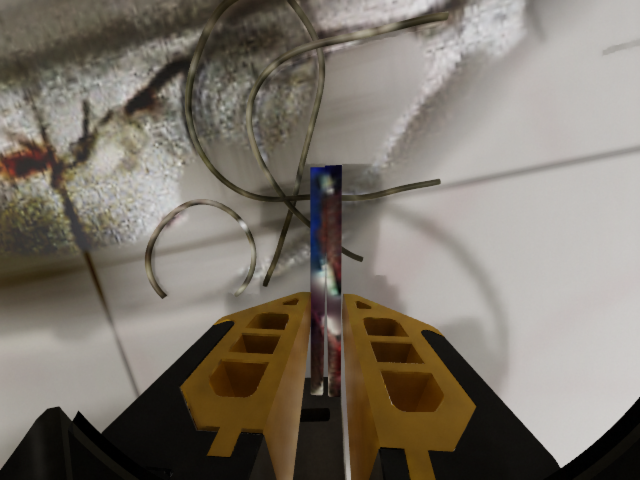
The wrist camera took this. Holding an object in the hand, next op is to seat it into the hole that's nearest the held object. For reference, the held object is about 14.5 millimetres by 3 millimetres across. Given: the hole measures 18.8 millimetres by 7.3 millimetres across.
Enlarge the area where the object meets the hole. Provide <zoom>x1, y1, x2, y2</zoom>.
<zoom>250, 260, 430, 440</zoom>
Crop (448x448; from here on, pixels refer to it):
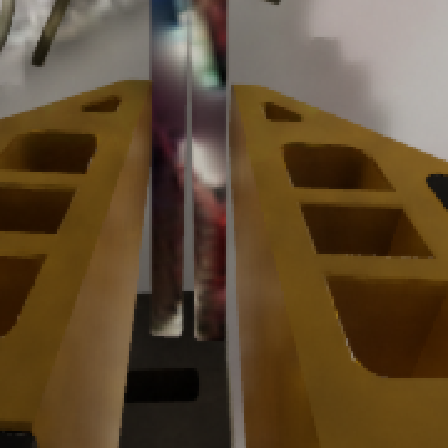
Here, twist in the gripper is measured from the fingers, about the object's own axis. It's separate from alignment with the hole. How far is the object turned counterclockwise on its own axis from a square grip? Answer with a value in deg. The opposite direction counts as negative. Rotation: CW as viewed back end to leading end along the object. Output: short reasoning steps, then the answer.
Across its leading end, its midline runs from x=151, y=331 to x=225, y=334
Square in the fingers, that would run from x=151, y=331 to x=225, y=334
So it's rolled about 0°
Final answer: 0
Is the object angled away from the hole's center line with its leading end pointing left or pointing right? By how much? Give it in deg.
Left, 3 degrees
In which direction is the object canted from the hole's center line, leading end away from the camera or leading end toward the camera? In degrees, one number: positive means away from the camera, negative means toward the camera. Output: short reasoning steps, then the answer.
If it were straight, the object would be seen about 48° from end-on
It's seen about 40° from end-on
Its back end leans 48 - 40 = 8° toward the camera, so its leading end points away from the camera
Final answer: 8
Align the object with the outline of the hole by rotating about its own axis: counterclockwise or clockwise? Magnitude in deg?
0 degrees
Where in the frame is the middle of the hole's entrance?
x=151, y=385
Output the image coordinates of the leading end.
x=188, y=333
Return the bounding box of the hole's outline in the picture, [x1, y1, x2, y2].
[103, 368, 198, 403]
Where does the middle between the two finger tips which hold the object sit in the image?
x=189, y=104
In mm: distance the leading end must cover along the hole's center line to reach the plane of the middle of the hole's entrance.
11.2 mm
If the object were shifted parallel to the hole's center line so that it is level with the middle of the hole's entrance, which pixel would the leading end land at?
x=192, y=383
